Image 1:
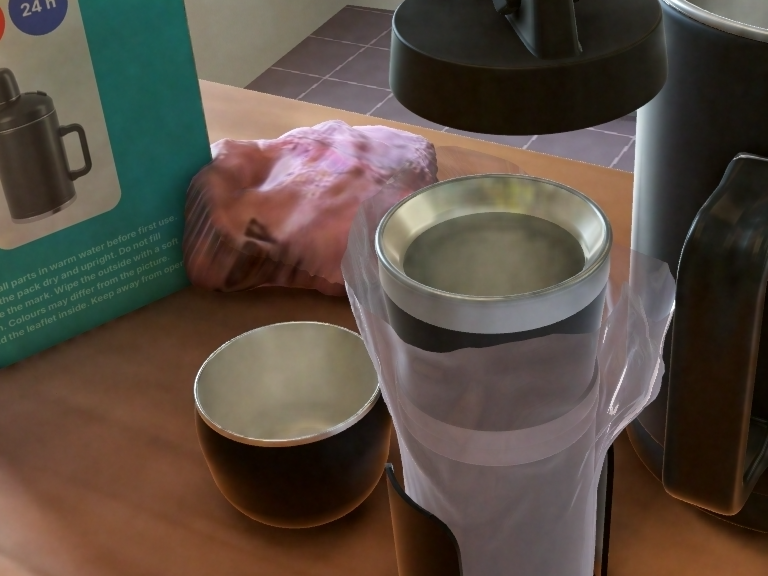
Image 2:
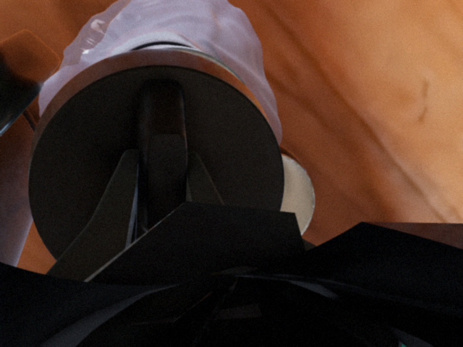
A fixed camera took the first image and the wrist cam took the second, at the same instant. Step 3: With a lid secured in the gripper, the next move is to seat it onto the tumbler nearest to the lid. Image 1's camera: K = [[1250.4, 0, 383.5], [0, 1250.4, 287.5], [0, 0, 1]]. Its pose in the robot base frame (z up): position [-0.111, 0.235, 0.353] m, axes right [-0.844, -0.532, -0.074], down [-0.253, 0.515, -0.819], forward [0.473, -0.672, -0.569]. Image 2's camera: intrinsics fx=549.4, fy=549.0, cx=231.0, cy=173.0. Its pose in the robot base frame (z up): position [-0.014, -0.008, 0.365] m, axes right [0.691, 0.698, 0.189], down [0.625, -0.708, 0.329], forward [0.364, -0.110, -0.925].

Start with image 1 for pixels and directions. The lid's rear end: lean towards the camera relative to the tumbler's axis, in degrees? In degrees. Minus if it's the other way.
0
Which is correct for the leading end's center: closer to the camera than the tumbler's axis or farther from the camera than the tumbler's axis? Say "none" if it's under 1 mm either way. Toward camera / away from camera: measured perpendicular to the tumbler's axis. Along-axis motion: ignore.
none
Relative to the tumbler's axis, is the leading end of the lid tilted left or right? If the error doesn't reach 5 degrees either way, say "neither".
neither
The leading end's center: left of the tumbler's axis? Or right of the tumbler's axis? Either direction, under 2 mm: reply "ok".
Right
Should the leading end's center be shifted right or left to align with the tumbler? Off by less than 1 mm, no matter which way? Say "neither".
Left
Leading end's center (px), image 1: [526, 71]
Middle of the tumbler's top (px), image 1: [492, 231]
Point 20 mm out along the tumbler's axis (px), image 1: [490, 171]
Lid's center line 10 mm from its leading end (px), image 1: [526, 37]
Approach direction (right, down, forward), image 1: [0.07, 0.82, 0.57]
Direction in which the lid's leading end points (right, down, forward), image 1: [0.08, 0.82, 0.56]
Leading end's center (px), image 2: [158, 172]
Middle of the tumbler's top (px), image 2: [175, 137]
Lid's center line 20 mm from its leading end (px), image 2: [163, 197]
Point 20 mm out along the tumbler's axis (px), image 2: [180, 151]
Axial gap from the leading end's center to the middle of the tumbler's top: 51 mm
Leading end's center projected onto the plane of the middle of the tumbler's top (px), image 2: [149, 130]
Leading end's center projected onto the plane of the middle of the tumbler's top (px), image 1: [528, 231]
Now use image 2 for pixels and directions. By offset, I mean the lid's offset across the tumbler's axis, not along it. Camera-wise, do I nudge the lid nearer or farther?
farther
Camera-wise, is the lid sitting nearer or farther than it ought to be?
nearer
